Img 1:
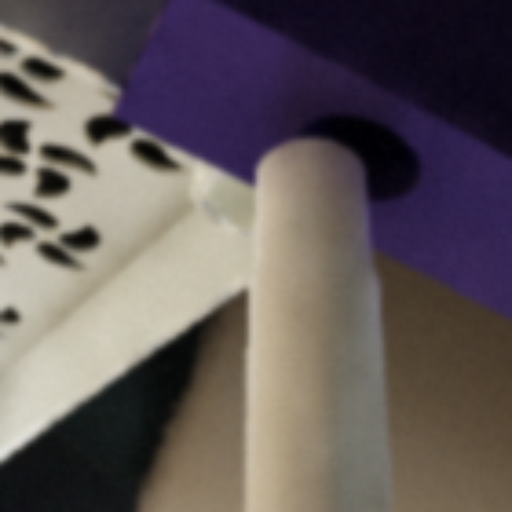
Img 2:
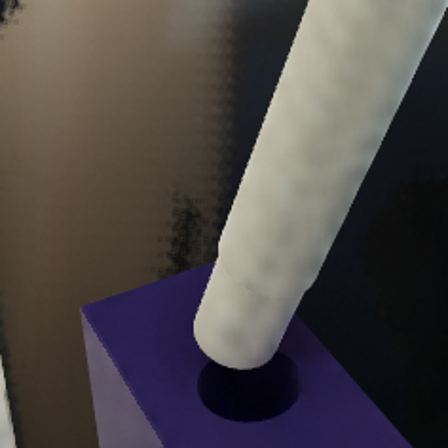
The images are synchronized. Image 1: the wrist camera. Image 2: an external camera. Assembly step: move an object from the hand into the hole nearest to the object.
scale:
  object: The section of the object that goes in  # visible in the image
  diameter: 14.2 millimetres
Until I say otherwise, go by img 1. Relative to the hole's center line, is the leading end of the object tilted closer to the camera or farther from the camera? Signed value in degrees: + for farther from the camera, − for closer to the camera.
9

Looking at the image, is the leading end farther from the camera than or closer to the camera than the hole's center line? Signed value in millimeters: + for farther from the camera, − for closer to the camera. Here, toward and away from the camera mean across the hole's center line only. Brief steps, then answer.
Img 1: leading end at x=310, y=170, hole at x=358, y=159
Img 2: leading end at x=234, y=337, hole at x=250, y=382
Let g be the gap along the axis, d the offset away from img 1's camera, and s the offset to the right in img 1
s ≈ -4.8 mm
In img 1 it looks 3.3 mm out along the axis: 0.79 g + 0.61 d + 0.01 s = 3.3
In img 2 it looks 6.5 mm out along the axis: 0.72 g - 0.42 d - 0.56 s = 6.5
Solving: g = 4.8 mm, d = -0.8 mm
So: -0.8
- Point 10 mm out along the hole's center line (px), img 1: x=334, y=222
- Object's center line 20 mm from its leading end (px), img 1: x=314, y=305
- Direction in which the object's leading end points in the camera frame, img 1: [-0.02, -0.86, 0.52]
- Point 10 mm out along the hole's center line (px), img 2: x=248, y=330
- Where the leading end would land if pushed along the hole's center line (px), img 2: x=234, y=362
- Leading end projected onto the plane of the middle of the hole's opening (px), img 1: x=322, y=140

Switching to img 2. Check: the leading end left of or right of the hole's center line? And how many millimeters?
2.2 mm left

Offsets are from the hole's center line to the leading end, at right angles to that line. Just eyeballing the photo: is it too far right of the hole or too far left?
It's too far left.
